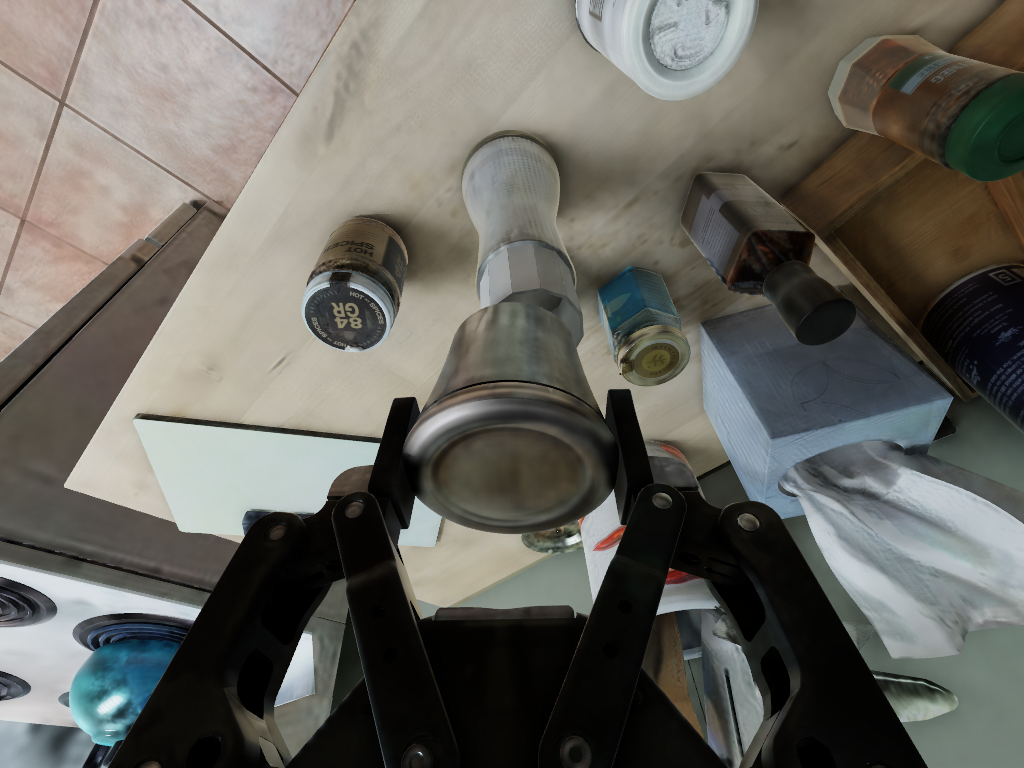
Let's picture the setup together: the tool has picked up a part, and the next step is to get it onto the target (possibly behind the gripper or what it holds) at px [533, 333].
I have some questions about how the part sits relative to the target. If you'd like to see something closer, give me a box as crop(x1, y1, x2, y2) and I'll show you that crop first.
crop(330, 210, 660, 540)
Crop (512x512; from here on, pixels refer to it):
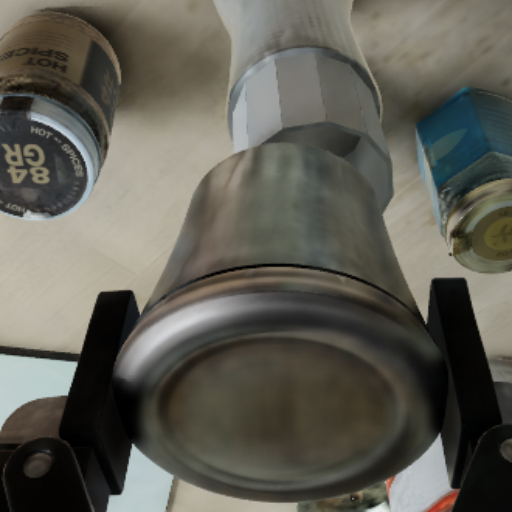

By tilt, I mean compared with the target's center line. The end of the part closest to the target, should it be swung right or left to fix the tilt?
It should be swung left.

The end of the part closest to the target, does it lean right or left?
It leans right.

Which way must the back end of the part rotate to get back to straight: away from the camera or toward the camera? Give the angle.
Away from the camera, 2.2°

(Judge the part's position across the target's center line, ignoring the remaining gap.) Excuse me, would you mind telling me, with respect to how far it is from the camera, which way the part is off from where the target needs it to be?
Too near the camera

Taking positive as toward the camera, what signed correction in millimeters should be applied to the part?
-2 mm

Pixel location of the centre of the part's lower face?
[284, 224]

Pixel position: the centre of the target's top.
[315, 191]

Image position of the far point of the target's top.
[321, 250]

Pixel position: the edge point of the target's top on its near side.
[307, 122]

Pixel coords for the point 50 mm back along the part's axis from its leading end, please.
[281, 375]

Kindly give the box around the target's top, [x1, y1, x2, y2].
[235, 121, 394, 251]

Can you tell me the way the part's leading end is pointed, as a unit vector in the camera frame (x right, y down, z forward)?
[0.02, -0.66, 0.75]

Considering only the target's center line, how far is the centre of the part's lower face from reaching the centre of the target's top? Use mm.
14 mm

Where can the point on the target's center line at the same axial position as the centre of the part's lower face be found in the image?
[320, 224]

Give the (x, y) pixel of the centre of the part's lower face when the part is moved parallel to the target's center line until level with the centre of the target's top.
[281, 190]
